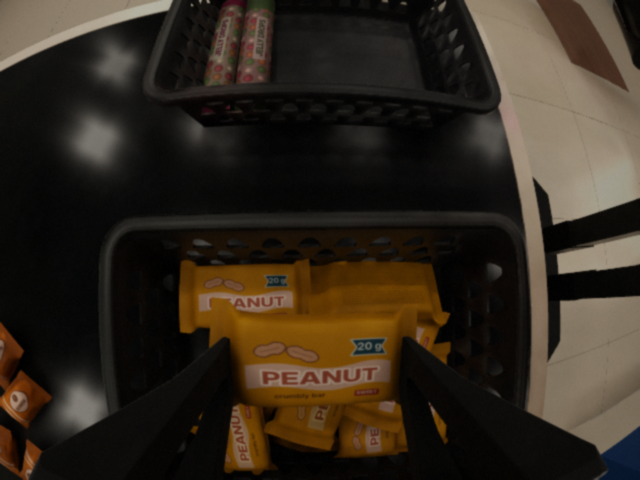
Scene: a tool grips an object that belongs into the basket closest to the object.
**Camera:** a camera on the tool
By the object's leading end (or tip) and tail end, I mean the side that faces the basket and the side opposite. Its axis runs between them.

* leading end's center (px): (316, 354)
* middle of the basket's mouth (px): (325, 403)
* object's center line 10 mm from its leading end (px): (317, 366)
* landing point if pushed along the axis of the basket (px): (315, 351)
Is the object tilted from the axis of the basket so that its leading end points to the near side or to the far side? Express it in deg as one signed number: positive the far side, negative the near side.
-13
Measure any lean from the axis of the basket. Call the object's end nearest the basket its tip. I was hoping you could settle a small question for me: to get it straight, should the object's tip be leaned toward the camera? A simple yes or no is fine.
No
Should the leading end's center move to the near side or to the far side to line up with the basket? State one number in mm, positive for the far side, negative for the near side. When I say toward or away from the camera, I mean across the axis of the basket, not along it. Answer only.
22.1
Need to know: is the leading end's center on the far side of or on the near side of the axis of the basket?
near side
